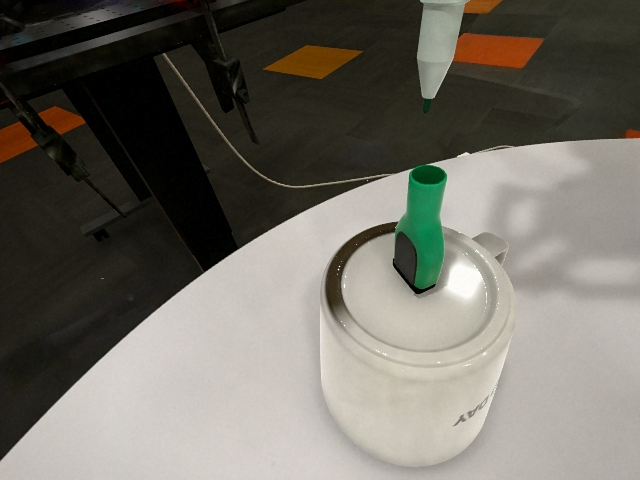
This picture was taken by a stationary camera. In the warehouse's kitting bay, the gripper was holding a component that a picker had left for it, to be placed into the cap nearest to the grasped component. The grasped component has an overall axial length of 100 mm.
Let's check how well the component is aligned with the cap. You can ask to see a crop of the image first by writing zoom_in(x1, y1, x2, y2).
zoom_in(310, 0, 550, 240)
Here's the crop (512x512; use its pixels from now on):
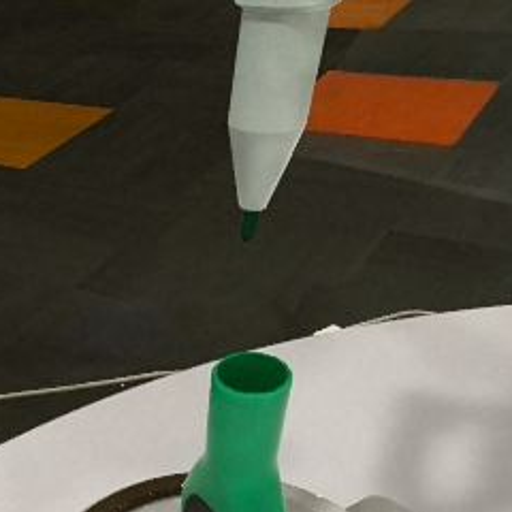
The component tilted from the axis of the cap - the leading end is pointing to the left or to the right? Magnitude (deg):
Left, 3°
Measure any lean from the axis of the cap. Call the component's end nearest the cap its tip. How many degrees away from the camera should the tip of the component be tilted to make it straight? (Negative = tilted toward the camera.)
4°
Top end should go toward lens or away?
toward
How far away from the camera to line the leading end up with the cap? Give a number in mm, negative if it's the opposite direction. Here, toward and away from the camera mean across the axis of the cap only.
-2.2
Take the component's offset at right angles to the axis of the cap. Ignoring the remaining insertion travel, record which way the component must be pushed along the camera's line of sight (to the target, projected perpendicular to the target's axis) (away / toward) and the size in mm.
Toward, 2.2 mm
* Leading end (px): [245, 248]
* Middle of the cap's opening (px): [251, 372]
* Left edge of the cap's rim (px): [216, 370]
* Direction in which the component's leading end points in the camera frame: [0.05, 0.74, 0.68]
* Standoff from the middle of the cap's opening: 16.8 mm
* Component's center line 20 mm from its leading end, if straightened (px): [265, 63]
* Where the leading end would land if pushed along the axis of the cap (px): [232, 362]
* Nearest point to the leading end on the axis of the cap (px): [267, 257]
